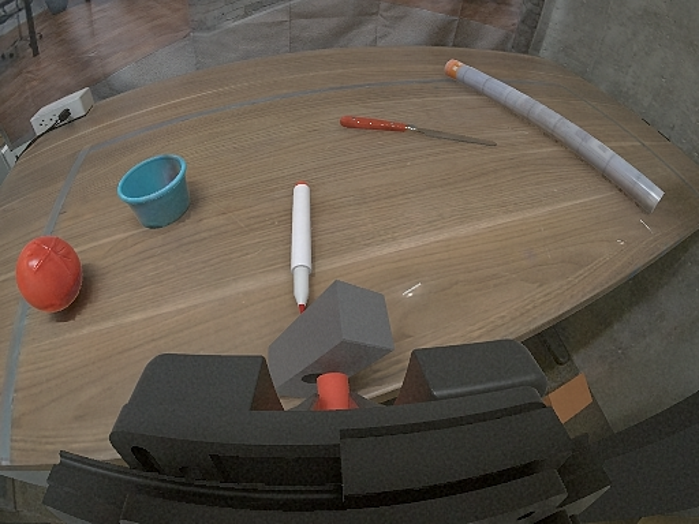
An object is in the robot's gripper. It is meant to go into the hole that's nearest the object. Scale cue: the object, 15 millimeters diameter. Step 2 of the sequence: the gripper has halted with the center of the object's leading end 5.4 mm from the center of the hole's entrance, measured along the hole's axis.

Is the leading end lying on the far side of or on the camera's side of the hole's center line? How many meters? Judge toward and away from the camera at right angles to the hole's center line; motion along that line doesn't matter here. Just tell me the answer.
0.014 m to the camera's side
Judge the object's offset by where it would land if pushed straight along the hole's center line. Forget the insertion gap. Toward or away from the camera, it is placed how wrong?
Too much toward the camera
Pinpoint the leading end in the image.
(332, 377)
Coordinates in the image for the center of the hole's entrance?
(316, 378)
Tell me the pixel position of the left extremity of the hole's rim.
(301, 379)
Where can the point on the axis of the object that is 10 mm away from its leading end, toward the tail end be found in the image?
(334, 396)
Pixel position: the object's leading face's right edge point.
(347, 376)
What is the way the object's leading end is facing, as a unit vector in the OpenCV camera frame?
[-0.10, -0.77, 0.63]
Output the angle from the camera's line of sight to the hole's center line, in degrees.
70
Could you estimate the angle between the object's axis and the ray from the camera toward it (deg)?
71
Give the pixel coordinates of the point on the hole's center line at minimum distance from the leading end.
(316, 388)
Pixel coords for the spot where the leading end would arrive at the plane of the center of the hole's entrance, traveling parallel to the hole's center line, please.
(331, 367)
